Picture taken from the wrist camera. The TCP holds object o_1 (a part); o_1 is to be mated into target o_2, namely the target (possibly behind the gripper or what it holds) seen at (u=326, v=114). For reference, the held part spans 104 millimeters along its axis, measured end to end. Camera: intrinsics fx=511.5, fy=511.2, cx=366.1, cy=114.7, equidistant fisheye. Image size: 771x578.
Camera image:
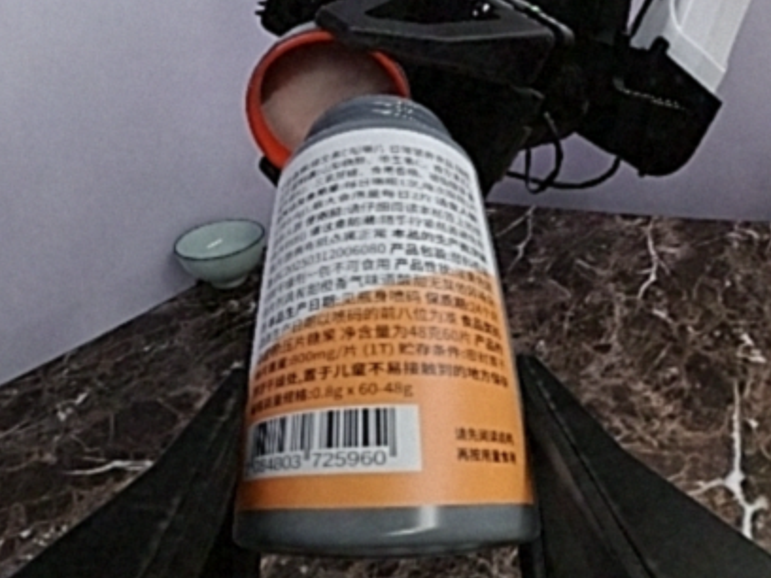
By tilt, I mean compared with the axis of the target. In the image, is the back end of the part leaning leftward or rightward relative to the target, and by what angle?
Rightward, 2°
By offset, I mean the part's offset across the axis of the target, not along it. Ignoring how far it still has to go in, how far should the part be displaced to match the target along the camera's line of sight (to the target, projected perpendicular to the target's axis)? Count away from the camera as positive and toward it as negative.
-5.7 mm
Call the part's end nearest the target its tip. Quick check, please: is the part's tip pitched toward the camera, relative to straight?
Yes
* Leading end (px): [377, 152]
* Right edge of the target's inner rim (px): [403, 120]
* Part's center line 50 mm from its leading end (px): [381, 304]
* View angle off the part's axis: 42°
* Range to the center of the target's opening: 15.5 cm
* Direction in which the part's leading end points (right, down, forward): [0.00, -0.62, 0.79]
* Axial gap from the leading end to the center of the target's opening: 11.5 mm
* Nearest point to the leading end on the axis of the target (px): [323, 130]
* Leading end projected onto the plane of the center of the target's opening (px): [376, 135]
